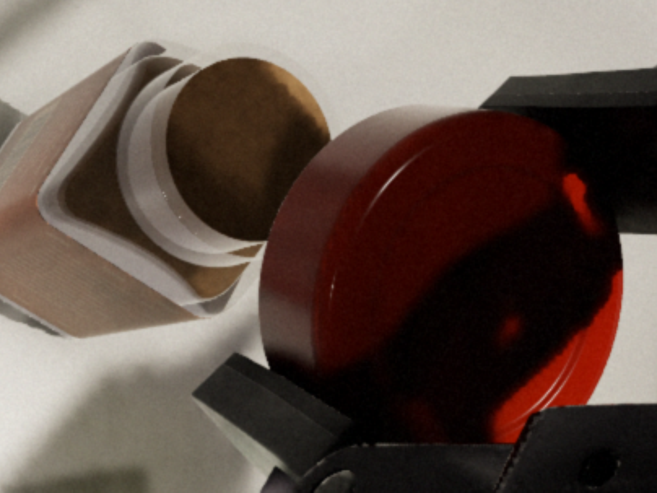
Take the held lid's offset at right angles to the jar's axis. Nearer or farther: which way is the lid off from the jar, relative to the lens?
Nearer

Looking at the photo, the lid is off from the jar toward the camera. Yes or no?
Yes

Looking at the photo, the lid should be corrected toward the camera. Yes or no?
No

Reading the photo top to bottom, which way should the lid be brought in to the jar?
Toward the top

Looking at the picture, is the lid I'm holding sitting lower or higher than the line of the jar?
lower

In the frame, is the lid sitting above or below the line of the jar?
Below

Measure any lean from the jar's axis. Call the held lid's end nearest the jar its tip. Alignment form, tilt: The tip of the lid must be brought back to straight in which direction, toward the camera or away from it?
The tip must be brought back 8° toward the camera.

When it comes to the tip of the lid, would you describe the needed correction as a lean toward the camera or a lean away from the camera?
Toward

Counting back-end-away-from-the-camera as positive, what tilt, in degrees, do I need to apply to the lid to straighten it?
8 degrees

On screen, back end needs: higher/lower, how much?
Higher, 14°

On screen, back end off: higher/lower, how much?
Lower, 14°

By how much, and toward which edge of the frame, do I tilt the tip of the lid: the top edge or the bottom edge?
14° toward the bottom edge
